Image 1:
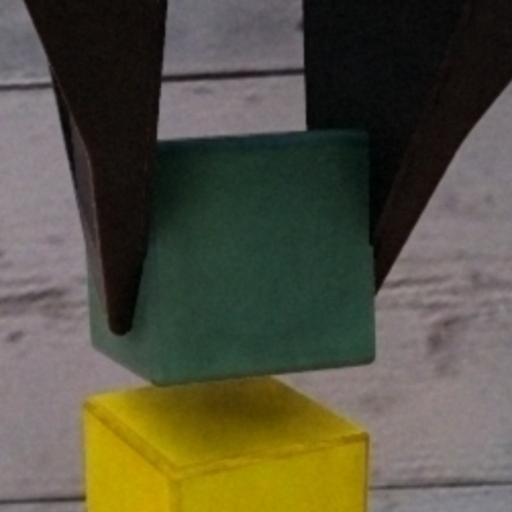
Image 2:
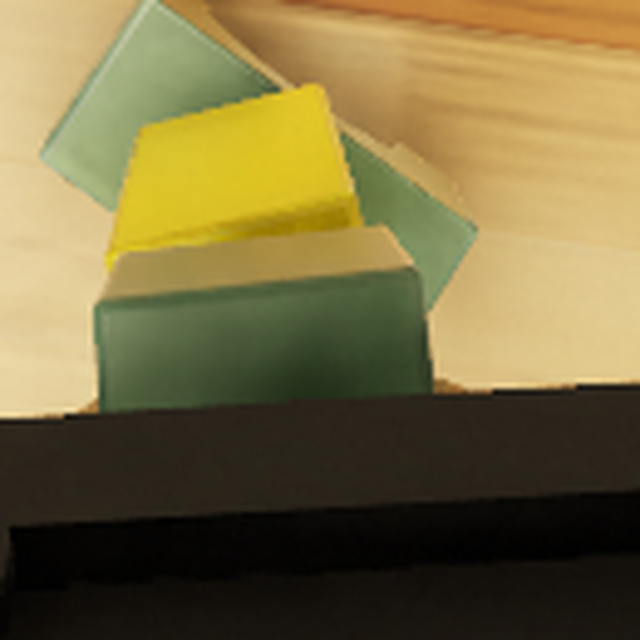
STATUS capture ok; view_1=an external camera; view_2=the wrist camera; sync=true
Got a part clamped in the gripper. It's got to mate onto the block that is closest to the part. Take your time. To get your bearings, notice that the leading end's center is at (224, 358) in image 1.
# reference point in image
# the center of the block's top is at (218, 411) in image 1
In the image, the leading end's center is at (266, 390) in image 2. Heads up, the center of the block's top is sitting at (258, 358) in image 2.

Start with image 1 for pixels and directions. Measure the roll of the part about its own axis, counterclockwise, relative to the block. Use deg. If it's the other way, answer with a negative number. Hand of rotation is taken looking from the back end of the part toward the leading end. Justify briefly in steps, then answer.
Across its leading end, its midline runs from (118, 369) to (326, 347)
Matched to the block, that would run from (123, 371) to (319, 345)
So it's rolled about 8° clockwise
Answer: -8
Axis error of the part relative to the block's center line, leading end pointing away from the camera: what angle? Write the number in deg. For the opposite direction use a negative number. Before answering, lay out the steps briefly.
If it were straight, the part would be seen about 70° from end-on
It's seen about 79° from end-on
Its back end leans 79 - 70 = 9° away from the camera, so its leading end points towards the camera
Answer: -9
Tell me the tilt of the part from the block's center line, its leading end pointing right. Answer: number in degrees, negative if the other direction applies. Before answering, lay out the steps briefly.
Leading end at (224, 358)
20 mm back along its center line: (218, 207)
If it were straight, that would be at (223, 210)
The difference has a component of 5.3 px left
At about 7.84 px/mm, that's 5.3 / 7.84 = 0.7 mm
Its back end leans asin(0.7 / 20) = 2° that way, so its leading end points right
Answer: +2
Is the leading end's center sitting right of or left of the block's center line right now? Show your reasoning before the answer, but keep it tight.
Leading end at (224, 358), block at (218, 411)
Gap along the axis ≈ 7.7 mm
Pushed straight on, it lands at (224, 412)
Its miss has a component of 5.8 px right
Scale that way ≈ 7.53 px/mm
Offset = 5.8 / 7.53 = 0.8 mm
Answer: Right
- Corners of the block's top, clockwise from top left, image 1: (80, 395), (256, 362), (373, 429), (172, 472)
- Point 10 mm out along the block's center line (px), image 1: (218, 341)
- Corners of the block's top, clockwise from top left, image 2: (100, 253), (354, 191), (419, 465), (159, 530)
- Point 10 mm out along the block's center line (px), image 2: (259, 396)
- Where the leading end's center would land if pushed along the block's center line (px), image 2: (265, 361)
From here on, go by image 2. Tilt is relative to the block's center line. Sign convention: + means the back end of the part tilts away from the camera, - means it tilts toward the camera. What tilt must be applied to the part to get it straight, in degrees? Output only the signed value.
+9
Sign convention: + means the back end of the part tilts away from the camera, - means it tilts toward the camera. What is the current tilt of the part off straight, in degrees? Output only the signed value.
-9
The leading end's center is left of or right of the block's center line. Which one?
Right
